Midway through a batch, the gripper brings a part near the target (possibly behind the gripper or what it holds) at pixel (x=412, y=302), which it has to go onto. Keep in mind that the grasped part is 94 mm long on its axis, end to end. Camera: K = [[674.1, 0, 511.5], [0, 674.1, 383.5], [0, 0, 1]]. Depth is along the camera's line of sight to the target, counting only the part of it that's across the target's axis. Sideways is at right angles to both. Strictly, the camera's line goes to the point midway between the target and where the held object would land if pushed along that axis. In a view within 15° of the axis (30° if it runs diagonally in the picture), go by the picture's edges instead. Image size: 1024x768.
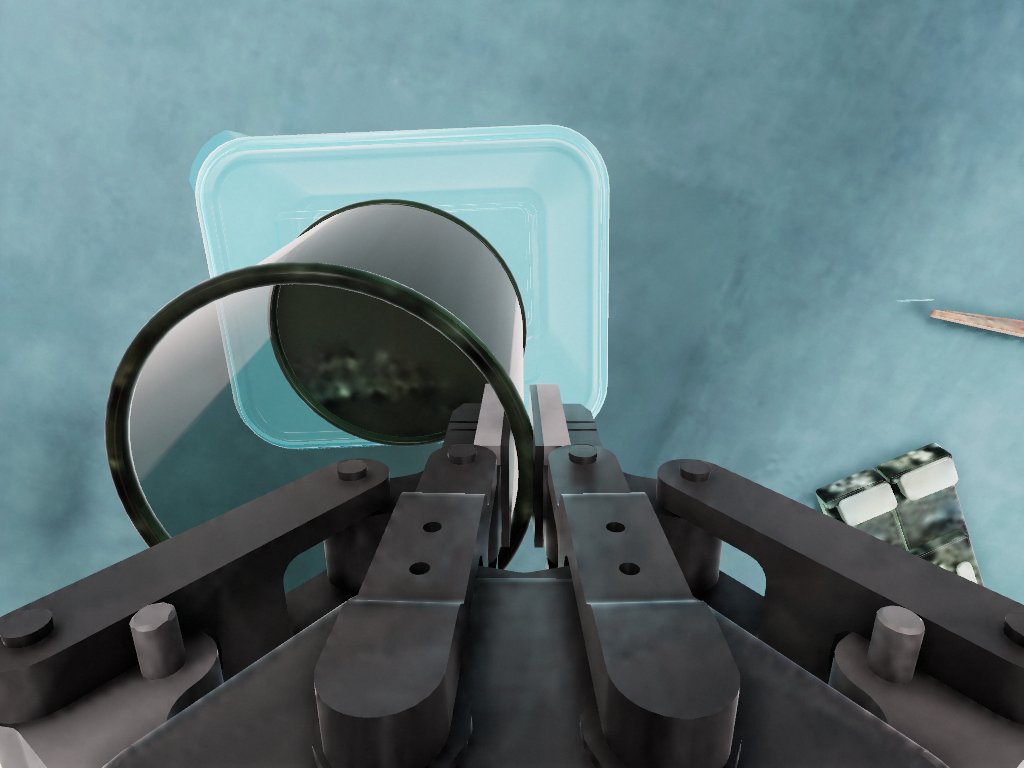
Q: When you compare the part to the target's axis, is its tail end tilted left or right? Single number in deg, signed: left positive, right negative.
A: 0

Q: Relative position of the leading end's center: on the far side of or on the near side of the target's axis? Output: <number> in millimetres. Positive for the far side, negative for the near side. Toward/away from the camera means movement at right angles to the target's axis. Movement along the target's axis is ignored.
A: 4.5

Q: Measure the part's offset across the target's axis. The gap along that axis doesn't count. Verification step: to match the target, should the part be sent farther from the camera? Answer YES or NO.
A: NO

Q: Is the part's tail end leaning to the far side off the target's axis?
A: yes

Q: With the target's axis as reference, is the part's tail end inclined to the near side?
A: no

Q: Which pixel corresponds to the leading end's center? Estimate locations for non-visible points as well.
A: x=398, y=329

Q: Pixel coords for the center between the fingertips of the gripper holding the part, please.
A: x=521, y=433

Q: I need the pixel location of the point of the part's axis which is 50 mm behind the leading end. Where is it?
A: x=366, y=391

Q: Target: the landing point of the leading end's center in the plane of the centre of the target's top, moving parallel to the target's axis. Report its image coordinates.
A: x=407, y=313

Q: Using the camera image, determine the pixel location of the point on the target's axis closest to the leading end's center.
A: x=404, y=317
